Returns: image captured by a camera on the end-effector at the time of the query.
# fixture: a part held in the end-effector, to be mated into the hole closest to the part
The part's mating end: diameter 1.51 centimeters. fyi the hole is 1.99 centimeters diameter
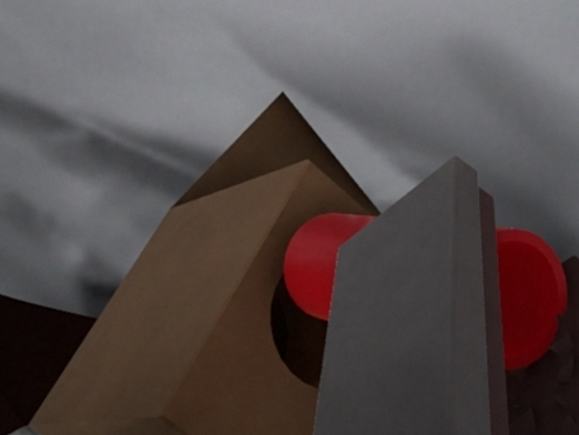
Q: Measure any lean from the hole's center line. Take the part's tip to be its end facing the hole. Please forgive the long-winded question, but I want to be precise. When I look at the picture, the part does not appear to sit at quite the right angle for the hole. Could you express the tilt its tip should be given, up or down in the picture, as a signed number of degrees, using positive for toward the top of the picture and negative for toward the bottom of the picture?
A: -10.9°

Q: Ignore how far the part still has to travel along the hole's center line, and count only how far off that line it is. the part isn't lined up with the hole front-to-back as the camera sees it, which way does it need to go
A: back, away from the camera

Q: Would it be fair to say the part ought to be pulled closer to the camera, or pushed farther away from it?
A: pushed

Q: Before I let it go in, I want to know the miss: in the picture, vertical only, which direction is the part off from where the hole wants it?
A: Up

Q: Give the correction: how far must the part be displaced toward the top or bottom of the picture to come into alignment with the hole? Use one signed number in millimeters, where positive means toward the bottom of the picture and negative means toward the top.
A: +7.6 mm

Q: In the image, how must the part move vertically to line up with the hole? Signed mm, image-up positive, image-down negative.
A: -7.6 mm

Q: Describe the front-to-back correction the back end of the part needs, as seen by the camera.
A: Leaning away from the camera
